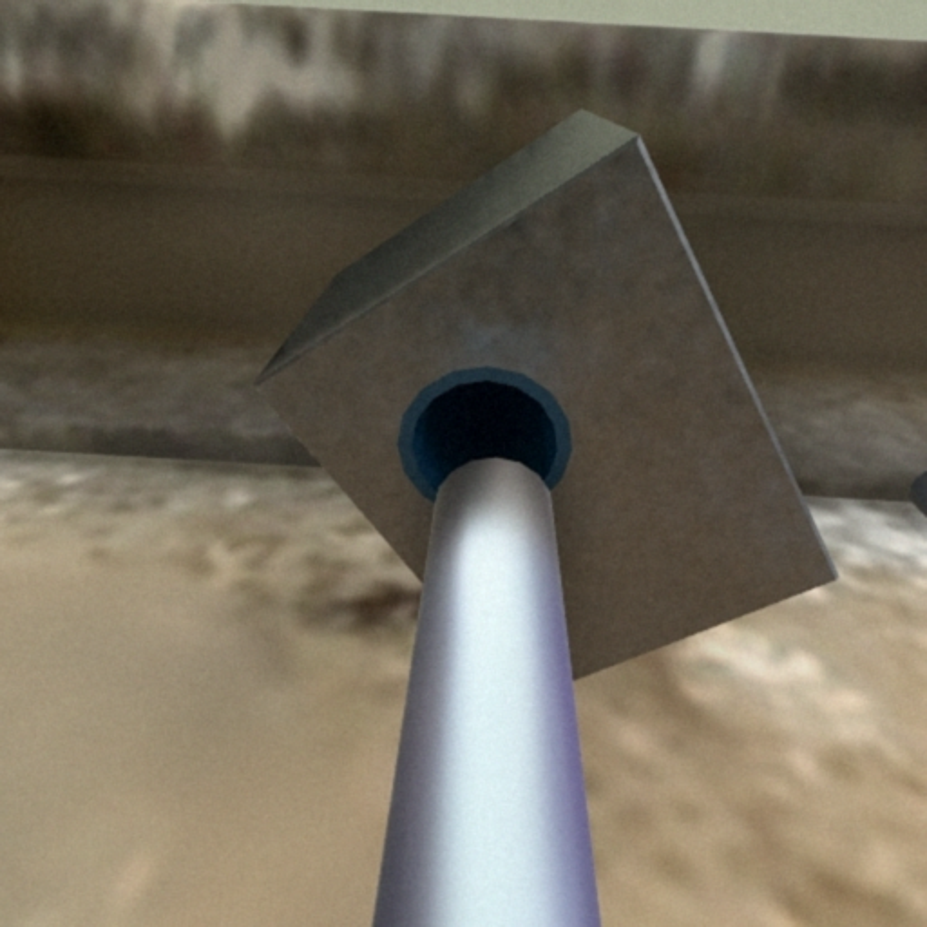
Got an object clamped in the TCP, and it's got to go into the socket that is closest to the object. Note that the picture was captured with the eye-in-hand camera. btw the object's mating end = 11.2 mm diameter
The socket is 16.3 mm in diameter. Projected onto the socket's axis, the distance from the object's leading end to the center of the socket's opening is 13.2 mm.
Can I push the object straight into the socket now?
Yes. It's lined up and straight, so guide it straight in.
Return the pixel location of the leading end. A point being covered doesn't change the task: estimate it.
[493, 508]
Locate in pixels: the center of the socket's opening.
[484, 447]
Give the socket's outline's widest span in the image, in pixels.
146
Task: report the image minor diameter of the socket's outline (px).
125
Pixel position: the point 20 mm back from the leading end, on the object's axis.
[491, 671]
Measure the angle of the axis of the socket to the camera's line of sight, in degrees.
29.5
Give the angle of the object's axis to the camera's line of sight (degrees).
34.9
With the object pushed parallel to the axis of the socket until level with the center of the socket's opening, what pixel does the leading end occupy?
[493, 442]
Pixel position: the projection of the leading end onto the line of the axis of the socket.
[482, 514]
